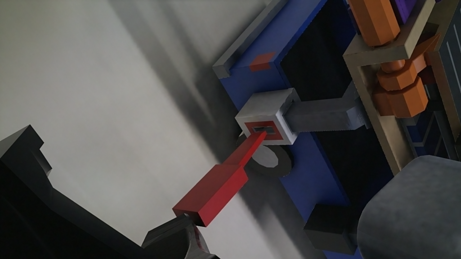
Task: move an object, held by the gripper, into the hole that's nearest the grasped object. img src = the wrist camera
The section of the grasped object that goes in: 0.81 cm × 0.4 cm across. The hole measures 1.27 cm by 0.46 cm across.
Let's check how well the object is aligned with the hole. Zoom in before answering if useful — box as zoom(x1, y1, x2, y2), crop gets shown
zoom(220, 100, 320, 200)
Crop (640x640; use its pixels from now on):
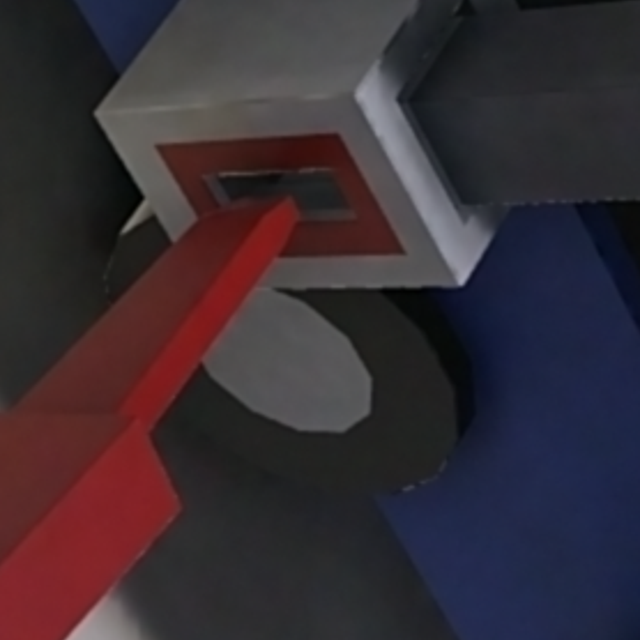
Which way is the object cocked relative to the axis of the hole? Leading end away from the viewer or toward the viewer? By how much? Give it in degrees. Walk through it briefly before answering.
If it were straight, the object would be seen about 53° from end-on
It's seen about 48° from end-on
Its rear end leans 53 - 48 = 5° toward the viewer, so its leading end points away from the viewer
So: 5° away
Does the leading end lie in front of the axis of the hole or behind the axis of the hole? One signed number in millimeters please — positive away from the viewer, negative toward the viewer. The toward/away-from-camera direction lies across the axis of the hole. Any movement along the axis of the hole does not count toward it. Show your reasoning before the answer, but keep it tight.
Leading end at (269, 204), hole at (278, 198)
Gap along the axis ≈ 1.3 mm
Pushed straight in, it lands at (276, 195)
Its miss has a component of 1.3 px toward the viewer
Scale that way ≈ 6.87 px/mm
Offset = 1.3 / 6.87 = 0.2 mm
So: -0.2
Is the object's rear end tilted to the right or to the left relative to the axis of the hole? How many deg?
6° left
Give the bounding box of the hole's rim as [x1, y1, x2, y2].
[208, 173, 351, 222]
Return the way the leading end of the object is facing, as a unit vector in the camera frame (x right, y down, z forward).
[0.56, -0.54, 0.63]
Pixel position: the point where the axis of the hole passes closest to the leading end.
(271, 207)
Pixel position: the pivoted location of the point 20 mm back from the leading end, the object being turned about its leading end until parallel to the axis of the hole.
(159, 359)
